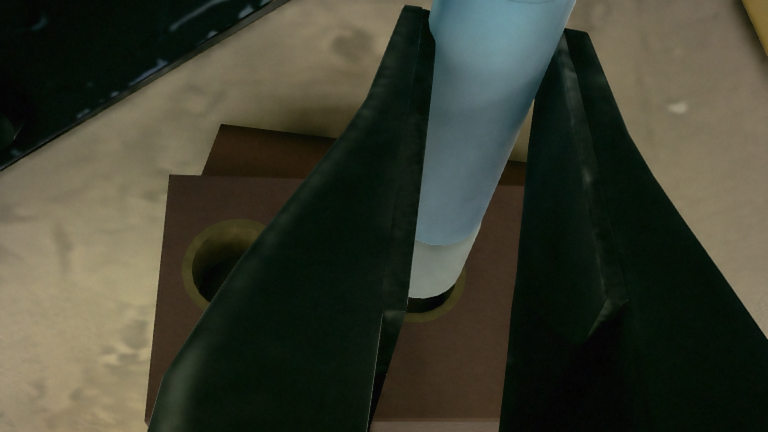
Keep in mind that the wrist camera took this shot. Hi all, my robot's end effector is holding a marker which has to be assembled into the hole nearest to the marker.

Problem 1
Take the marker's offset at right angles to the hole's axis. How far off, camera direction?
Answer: 10 mm too close to the camera.

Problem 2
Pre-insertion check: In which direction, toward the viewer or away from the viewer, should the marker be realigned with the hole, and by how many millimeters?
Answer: Away from the viewer, 10 mm

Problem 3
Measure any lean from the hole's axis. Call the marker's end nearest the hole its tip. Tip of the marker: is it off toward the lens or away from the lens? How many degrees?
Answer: Toward the lens, 5°

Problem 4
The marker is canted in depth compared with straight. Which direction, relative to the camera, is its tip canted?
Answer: Toward the camera

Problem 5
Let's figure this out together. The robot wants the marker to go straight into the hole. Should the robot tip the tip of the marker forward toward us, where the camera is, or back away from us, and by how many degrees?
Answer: Back away from us, 5 degrees.
